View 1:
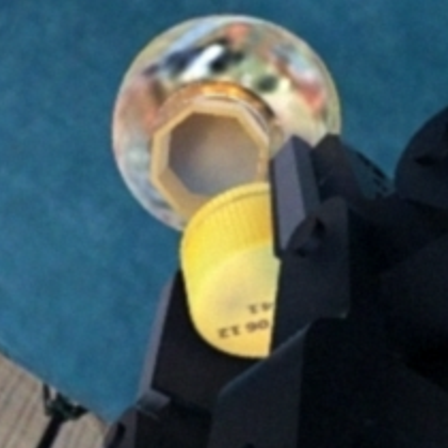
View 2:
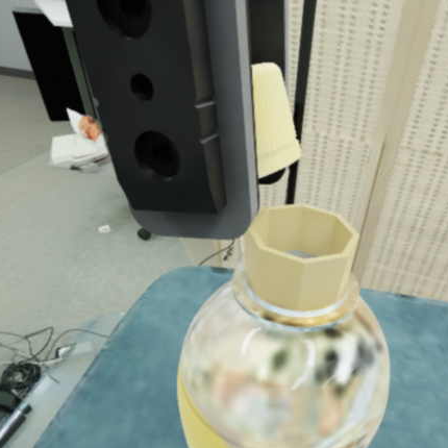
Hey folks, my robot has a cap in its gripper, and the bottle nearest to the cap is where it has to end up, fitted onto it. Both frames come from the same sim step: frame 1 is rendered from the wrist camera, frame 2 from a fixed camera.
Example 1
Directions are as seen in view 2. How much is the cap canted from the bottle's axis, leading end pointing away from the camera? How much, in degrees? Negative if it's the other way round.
-11
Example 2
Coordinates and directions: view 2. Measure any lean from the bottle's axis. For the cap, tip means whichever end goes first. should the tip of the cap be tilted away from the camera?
yes
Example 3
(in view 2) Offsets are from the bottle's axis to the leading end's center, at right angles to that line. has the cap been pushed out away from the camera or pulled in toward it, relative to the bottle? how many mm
pushed out away from the camera, 8.4 mm
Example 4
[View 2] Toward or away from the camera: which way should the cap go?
Toward the camera
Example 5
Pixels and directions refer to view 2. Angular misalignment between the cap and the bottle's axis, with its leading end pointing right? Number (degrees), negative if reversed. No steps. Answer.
20
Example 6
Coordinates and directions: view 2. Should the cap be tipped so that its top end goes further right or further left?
right
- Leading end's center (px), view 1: (257, 246)
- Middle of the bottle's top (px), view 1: (208, 164)
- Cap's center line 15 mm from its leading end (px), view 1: (273, 300)
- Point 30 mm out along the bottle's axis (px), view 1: (187, 207)
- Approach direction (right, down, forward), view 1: [-0.01, -0.38, 0.93]
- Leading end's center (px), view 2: (233, 173)
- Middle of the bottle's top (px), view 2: (303, 229)
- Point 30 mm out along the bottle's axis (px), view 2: (326, 65)
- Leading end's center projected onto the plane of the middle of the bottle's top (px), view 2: (234, 206)
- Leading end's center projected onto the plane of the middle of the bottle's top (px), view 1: (258, 233)
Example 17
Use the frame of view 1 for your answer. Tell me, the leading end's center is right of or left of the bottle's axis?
Right
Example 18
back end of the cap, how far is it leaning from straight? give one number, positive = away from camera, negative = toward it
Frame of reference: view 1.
+16°
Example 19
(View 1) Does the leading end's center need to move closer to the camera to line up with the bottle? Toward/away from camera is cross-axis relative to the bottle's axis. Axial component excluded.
Yes
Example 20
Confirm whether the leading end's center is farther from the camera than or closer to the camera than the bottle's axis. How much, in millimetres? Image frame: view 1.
Farther, 12.5 mm
